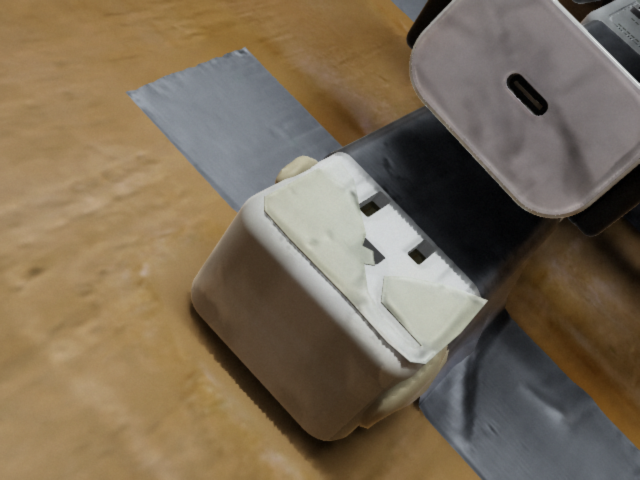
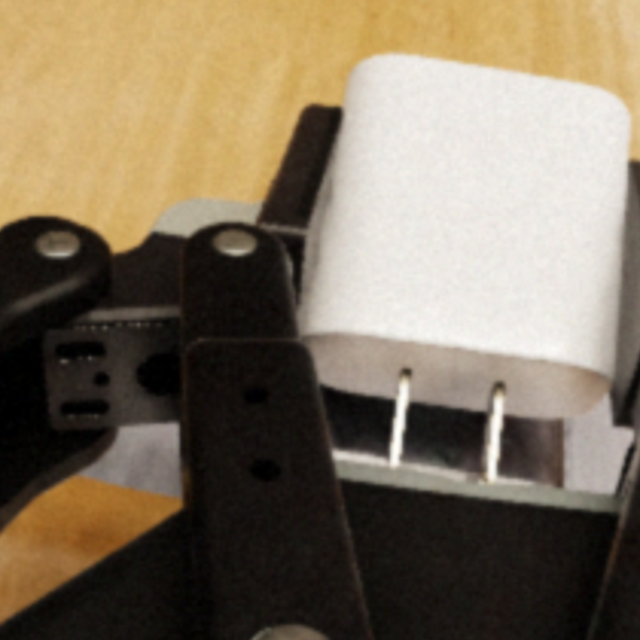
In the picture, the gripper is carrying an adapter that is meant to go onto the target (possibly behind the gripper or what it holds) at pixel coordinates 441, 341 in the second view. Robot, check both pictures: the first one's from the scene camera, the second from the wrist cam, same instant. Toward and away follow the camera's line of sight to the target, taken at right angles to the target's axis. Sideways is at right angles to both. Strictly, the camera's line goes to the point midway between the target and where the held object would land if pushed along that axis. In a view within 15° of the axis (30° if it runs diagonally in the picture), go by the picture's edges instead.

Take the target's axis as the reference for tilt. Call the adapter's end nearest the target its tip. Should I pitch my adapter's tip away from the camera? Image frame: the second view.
No.

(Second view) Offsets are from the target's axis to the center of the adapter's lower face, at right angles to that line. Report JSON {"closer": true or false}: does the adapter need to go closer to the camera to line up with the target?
{"closer": true}
